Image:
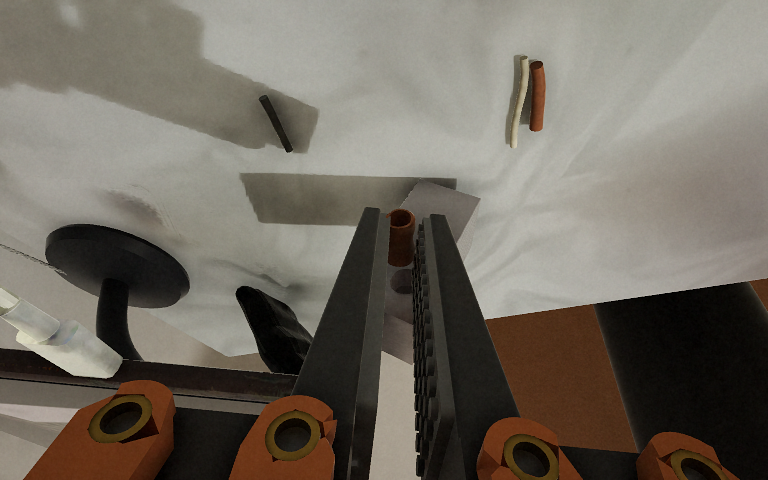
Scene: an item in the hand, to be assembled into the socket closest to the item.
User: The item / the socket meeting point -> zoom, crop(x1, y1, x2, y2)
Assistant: crop(330, 210, 470, 350)
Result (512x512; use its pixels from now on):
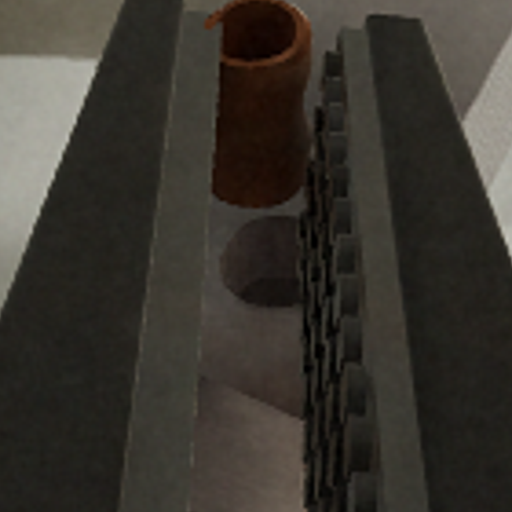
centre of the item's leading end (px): (258, 176)
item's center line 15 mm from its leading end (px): (256, 53)
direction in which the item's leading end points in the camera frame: [0.04, 0.65, 0.76]
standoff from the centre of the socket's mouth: 15.5 mm
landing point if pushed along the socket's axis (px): (261, 277)
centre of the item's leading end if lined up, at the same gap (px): (278, 158)
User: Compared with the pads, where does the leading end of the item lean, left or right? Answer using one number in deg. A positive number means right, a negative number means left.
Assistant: +6.4
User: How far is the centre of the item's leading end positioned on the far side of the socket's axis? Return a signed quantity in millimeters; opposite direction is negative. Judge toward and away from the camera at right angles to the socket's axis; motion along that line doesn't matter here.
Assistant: -1.8
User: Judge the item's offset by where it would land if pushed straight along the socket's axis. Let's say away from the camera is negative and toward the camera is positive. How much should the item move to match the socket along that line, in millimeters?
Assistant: -1.8 mm
